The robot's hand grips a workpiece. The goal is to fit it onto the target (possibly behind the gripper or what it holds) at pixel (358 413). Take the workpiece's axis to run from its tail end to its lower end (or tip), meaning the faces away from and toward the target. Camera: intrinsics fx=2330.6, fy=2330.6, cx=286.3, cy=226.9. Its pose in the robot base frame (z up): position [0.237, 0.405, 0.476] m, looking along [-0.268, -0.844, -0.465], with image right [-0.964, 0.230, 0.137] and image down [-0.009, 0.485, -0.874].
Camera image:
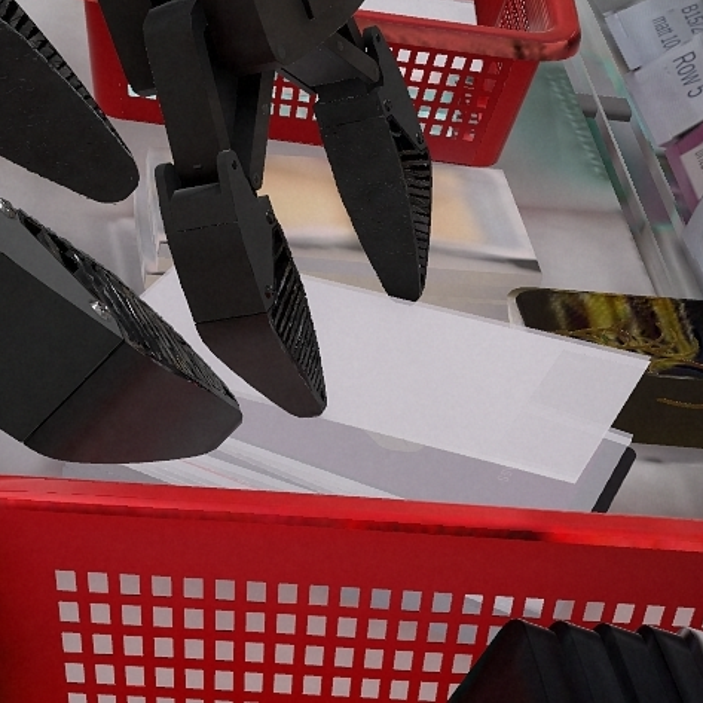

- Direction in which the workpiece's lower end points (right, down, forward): [-0.04, 0.90, 0.44]
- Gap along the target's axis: 21.5 mm
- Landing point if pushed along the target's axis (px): (358, 411)
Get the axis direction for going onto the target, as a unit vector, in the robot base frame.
[0.00, 0.00, -1.00]
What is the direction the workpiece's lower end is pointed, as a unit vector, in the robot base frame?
[-0.08, 0.06, -0.99]
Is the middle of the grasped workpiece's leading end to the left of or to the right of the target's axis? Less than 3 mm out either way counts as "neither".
neither
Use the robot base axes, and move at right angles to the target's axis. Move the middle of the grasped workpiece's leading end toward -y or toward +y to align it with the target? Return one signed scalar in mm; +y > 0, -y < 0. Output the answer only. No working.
1.0
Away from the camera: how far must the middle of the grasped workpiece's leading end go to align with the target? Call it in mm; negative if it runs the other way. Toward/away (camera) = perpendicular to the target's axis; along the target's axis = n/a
-0.9
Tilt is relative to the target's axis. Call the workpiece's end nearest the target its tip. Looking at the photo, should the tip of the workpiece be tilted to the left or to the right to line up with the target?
To the left.
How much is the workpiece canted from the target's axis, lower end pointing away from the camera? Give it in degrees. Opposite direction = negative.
-1
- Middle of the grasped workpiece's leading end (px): (367, 358)
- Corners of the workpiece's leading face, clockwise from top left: (79, 355), (192, 253), (650, 362), (574, 484)
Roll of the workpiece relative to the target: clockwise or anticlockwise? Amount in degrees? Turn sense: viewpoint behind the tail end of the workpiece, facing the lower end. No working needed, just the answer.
1° clockwise
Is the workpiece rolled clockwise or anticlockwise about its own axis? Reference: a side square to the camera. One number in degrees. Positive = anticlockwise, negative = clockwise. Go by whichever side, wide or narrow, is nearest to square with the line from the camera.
-20
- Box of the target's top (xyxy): [74, 284, 634, 563]
